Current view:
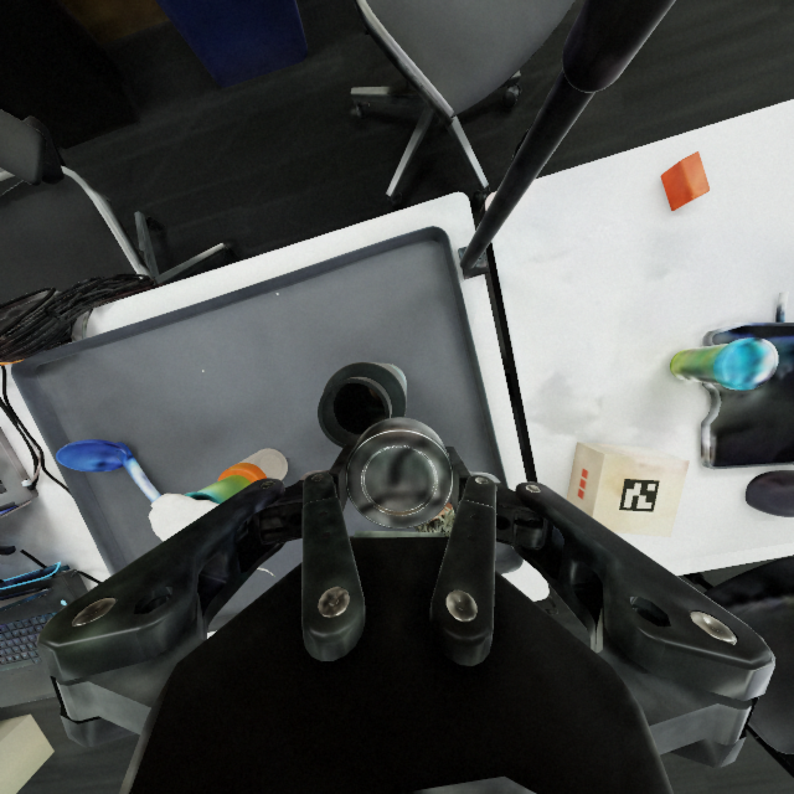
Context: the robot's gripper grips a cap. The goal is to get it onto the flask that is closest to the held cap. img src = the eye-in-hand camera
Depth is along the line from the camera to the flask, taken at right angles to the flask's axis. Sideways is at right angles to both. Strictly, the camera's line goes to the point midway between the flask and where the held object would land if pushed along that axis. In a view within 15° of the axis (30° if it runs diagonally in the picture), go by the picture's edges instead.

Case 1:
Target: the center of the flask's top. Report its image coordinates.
(353, 415)
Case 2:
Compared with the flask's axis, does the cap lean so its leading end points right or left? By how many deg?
2° left
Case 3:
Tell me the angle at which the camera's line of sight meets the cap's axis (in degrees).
26
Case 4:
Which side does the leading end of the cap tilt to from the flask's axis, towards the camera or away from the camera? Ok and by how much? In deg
1° towards
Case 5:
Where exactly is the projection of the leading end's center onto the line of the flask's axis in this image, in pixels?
(346, 421)
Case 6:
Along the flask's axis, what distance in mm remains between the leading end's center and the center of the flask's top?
Unclear at this size: probably 14 to 31 mm. A closer look would help.
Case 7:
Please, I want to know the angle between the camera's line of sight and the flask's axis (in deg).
18
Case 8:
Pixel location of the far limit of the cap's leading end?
(381, 501)
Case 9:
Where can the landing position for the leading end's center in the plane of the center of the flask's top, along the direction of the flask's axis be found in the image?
(400, 451)
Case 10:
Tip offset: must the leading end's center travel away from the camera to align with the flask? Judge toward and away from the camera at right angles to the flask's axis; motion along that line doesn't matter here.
no
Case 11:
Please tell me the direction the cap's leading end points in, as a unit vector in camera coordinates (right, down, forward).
[0.02, -0.18, 0.98]
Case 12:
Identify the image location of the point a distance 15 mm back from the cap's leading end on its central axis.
(399, 475)
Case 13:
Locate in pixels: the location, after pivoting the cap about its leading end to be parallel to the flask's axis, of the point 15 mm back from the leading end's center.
(398, 474)
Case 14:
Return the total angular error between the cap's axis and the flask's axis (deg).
3
